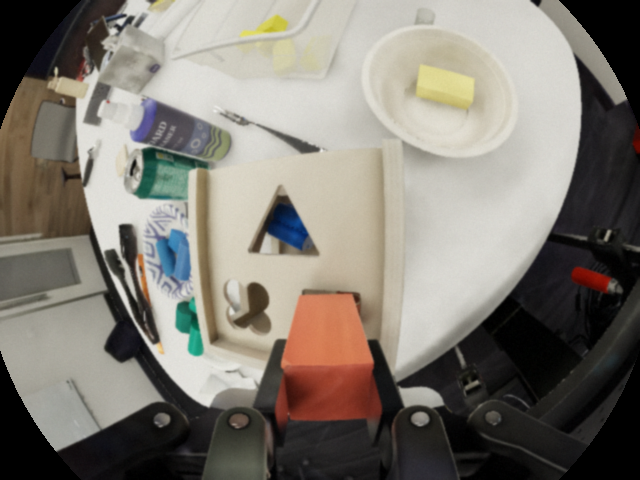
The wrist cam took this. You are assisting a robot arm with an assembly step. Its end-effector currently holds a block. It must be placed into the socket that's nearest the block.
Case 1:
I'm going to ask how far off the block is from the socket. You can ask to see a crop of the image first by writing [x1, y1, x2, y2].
[210, 260, 390, 440]
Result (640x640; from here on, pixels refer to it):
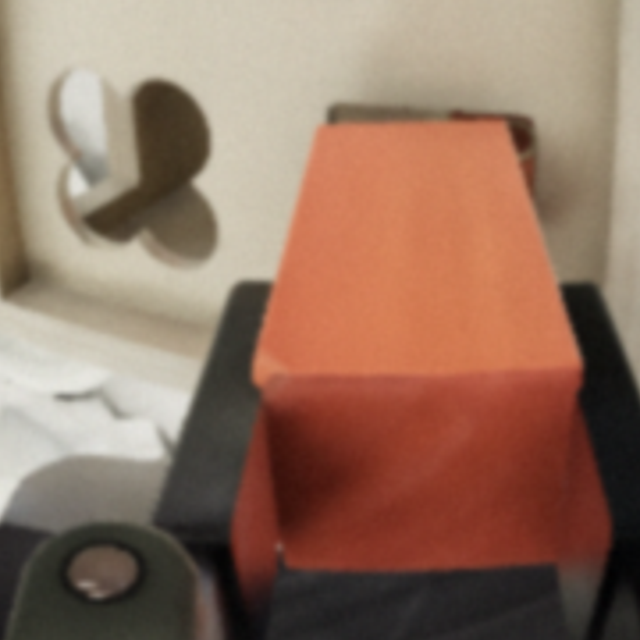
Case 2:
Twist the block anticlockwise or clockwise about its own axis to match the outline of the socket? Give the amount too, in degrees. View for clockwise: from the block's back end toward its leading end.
clockwise, 1°
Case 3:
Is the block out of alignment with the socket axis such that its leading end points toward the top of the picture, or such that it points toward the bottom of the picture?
up
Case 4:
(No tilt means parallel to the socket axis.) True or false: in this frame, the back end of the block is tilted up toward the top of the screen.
False
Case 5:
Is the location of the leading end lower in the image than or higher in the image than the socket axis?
higher
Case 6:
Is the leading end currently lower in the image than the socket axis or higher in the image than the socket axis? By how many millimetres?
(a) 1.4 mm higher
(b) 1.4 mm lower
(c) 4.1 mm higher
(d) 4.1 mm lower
c
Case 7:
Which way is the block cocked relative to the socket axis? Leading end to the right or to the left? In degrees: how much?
left, 17°
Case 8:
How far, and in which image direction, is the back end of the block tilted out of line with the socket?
17° to the right
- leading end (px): [413, 204]
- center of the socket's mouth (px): [428, 209]
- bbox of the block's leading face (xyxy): [315, 115, 505, 283]
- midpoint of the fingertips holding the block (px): [418, 356]
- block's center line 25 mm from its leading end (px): [416, 292]
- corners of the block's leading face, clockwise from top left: [315, 122], [505, 115], [503, 277], [327, 283]
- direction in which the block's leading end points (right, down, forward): [0.01, -0.15, 0.99]
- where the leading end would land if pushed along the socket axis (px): [427, 186]
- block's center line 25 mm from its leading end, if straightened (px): [358, 277]
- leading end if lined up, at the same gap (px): [415, 228]
